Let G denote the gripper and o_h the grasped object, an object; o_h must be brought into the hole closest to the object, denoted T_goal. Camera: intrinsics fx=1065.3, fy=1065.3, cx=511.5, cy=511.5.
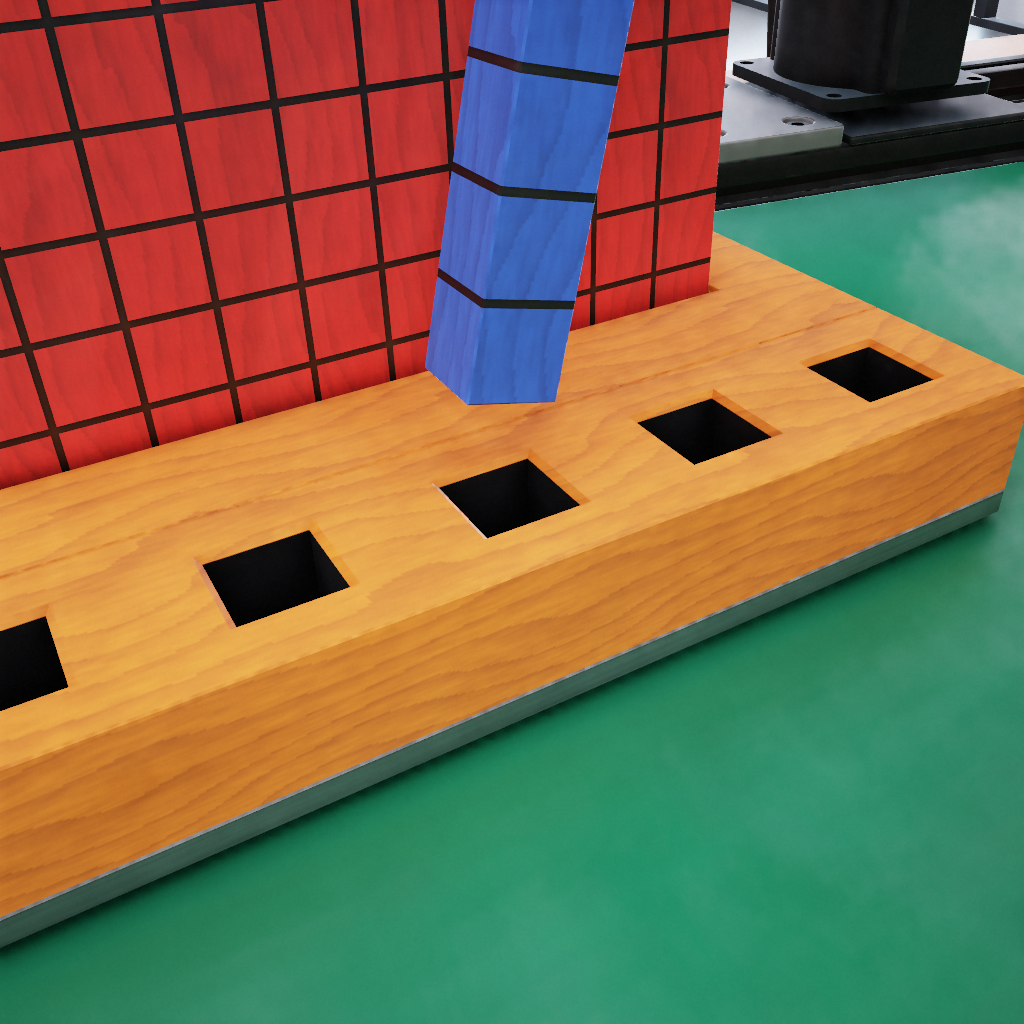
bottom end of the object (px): (489, 385)
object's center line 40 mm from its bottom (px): (539, 83)
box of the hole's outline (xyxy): [433, 450, 586, 536]
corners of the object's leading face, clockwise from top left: (423, 368), (509, 366), (556, 403), (466, 406)
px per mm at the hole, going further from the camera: 3.8
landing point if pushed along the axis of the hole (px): (493, 481)
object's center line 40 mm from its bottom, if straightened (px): (475, 86)
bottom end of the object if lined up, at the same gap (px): (505, 393)
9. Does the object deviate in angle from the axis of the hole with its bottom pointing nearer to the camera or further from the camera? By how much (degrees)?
nearer, 8°
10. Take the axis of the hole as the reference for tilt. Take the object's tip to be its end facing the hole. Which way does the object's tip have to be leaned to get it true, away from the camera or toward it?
Away
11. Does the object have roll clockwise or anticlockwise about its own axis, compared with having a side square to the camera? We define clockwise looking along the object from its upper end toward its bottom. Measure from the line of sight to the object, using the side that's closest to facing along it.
anticlockwise
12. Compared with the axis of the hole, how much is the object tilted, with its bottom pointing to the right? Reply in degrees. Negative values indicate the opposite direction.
-11
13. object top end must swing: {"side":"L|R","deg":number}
{"side":"L","deg":11}
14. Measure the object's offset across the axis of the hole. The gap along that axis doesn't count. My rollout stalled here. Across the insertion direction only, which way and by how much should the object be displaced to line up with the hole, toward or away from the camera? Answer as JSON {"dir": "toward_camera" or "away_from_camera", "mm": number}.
{"dir": "toward_camera", "mm": 3}
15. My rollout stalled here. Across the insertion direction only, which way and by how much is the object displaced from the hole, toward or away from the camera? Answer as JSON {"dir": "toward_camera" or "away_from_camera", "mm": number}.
{"dir": "away_from_camera", "mm": 3}
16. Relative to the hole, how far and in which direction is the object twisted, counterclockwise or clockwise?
It's twisted 2° clockwise.
